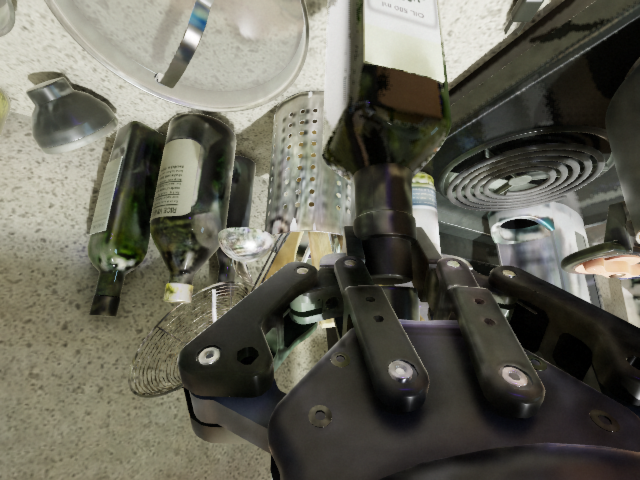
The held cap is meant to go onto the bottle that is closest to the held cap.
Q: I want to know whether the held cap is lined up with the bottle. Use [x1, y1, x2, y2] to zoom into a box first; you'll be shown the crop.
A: [310, 210, 430, 330]
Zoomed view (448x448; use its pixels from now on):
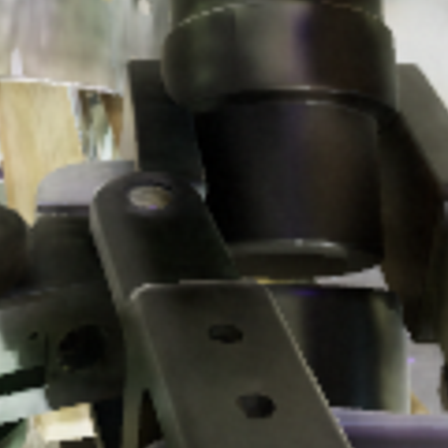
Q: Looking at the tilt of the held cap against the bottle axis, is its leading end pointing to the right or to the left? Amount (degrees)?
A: 1 deg right
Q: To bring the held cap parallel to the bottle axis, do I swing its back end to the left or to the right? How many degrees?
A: 1 deg right
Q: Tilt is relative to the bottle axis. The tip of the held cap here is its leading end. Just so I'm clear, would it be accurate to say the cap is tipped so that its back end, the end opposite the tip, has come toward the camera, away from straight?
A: No
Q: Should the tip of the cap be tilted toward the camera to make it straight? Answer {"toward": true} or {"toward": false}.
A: {"toward": false}
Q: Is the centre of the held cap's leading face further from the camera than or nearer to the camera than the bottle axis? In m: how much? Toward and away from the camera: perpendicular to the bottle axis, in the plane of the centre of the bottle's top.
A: Can't tell exactly from this view: probably between 0.0030 m nearer and 0.0080 m further. I'd look again from closer, or from another side.
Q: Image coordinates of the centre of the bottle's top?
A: (282, 263)
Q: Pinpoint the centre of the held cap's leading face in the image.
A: (282, 293)
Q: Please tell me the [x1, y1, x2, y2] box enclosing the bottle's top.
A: [185, 244, 384, 280]
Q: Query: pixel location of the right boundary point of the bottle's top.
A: (386, 263)
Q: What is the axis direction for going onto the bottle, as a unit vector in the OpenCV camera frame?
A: [0.03, -0.95, 0.30]
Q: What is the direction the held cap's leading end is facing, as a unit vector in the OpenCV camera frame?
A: [0.02, -0.97, 0.23]
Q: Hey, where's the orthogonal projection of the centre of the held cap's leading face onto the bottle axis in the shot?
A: (283, 287)
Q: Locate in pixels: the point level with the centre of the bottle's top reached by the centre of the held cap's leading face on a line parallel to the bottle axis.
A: (281, 270)
